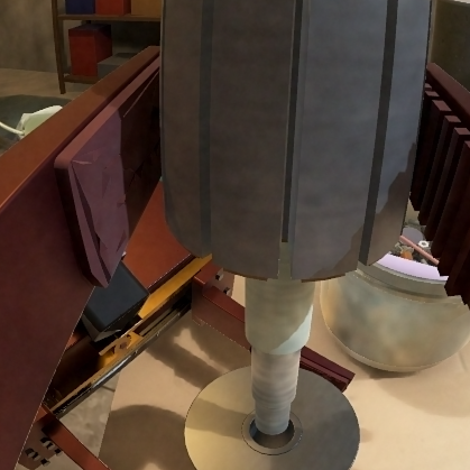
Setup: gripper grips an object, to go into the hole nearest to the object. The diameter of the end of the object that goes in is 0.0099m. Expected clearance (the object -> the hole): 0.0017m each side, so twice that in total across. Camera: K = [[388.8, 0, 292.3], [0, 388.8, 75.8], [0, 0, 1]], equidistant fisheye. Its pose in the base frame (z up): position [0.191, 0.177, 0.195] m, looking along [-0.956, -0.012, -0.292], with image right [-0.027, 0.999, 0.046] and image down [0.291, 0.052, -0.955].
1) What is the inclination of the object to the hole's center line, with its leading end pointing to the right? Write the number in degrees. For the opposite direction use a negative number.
-0.9

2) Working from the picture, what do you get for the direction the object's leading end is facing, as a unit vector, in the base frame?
[0.15, -0.01, -0.99]

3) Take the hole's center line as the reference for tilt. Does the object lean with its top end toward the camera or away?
away

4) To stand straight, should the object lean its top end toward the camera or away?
toward

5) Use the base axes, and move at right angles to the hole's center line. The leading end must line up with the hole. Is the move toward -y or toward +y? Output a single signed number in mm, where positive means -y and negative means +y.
0

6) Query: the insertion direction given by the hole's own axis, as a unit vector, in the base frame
[0.00, 0.00, -1.00]

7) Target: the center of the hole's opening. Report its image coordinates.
[272, 429]

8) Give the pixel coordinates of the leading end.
[271, 423]

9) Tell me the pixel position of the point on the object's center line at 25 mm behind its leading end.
[274, 380]

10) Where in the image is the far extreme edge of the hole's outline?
[272, 411]

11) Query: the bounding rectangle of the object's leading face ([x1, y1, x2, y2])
[255, 411, 288, 436]

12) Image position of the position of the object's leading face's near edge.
[271, 436]

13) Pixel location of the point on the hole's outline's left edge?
[249, 428]

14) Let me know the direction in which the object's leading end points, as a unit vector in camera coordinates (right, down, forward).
[-0.06, 0.99, 0.14]

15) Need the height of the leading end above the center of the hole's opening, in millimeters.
6

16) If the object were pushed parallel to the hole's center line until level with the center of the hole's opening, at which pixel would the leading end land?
[271, 429]

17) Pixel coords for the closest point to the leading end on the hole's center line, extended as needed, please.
[272, 423]
